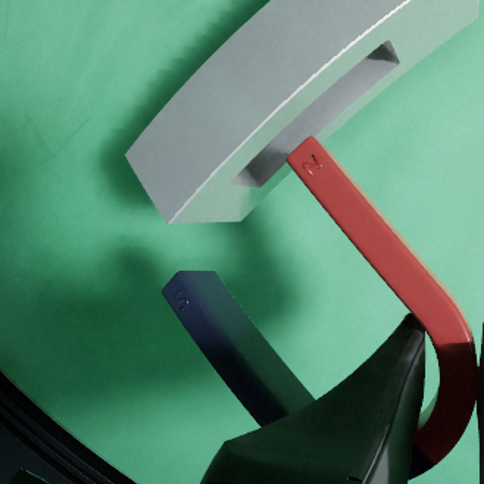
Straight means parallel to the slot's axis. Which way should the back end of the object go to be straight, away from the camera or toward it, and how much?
Away from the camera, 4.6 degrees.
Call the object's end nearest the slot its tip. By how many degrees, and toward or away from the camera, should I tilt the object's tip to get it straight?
4.6 degrees, toward the camera.
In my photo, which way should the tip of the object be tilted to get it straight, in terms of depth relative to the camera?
Toward the camera
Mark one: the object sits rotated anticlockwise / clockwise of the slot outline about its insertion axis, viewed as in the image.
clockwise
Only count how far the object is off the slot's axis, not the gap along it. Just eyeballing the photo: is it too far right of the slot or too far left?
It's too far left.
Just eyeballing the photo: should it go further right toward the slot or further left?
It should go further right.
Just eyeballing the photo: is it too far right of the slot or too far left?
It's too far left.
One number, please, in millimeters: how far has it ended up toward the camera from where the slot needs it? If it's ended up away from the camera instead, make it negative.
+5 mm
